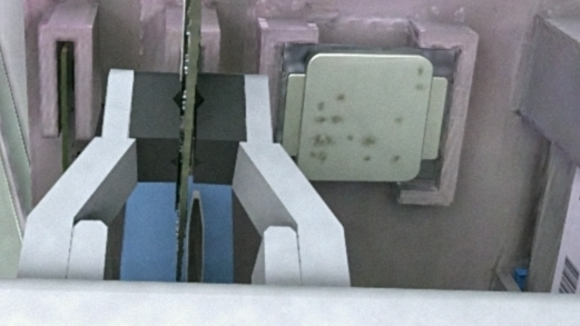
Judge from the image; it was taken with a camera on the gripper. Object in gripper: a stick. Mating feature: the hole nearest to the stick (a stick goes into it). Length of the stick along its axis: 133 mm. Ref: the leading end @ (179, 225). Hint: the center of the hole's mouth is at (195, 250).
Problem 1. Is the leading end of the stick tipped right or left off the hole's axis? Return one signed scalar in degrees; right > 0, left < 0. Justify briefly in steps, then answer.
Leading end at (179, 225)
50 mm back along its center line: (185, 134)
If it were straight, that would be at (183, 131)
The difference has a component of 2.3 px right
At about 4.4 px/mm, that's 2.3 / 4.4 = 0.5 mm
Its rear end leans asin(0.5 / 50) = 1° that way, so its leading end points left
Answer: -1

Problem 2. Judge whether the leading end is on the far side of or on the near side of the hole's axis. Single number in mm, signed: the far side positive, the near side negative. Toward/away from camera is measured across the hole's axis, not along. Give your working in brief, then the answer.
Leading end at (179, 225), hole at (195, 250)
Gap along the axis ≈ 5.2 mm
Pushed straight in, it lands at (179, 233)
Its miss has a component of 15.6 px to the far side
Scale that way ≈ 3.42 px/mm
Offset = 15.6 / 3.42 = 4.6 mm
Answer: 4.6

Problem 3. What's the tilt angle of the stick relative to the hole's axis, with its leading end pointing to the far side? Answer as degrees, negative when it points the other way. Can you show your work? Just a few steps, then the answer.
If it were straight, the stick would be seen about 24° from end-on
It's seen about 23° from end-on
Its rear end leans 24 - 23 = 1° to the near side, so its leading end points to the far side
Answer: 1

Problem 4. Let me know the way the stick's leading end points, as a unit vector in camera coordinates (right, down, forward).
[-0.05, 0.64, 0.76]

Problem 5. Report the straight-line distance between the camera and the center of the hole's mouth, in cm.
21.7 cm

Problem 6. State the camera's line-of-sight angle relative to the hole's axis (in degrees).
23°
